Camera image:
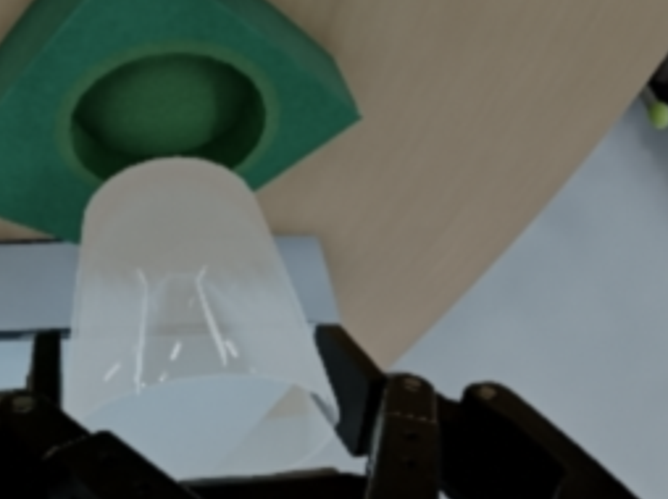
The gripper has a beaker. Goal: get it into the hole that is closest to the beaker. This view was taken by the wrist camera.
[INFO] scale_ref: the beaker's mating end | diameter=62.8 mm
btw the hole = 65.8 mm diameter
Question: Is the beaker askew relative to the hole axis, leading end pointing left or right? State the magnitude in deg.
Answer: 0 degrees
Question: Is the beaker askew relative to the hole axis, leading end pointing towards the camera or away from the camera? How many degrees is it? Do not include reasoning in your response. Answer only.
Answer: Away, 10 degrees
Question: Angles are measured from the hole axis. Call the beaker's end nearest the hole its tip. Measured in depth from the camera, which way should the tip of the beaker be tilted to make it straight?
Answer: Toward the camera
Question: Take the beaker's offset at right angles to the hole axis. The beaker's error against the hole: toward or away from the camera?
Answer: Away
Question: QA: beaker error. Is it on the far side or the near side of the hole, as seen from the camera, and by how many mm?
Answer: Far side, 21.1 mm
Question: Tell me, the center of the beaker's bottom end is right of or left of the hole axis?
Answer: Left
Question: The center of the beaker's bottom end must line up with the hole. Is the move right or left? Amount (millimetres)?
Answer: Right, 4.7 mm
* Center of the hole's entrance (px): [168, 130]
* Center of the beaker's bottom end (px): [171, 226]
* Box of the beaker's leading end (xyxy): [81, 156, 258, 283]
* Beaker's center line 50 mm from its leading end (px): [188, 350]
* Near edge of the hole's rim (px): [155, 54]
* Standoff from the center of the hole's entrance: 24.5 mm
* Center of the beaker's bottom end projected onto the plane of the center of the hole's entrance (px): [162, 172]
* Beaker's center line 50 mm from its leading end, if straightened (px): [191, 363]
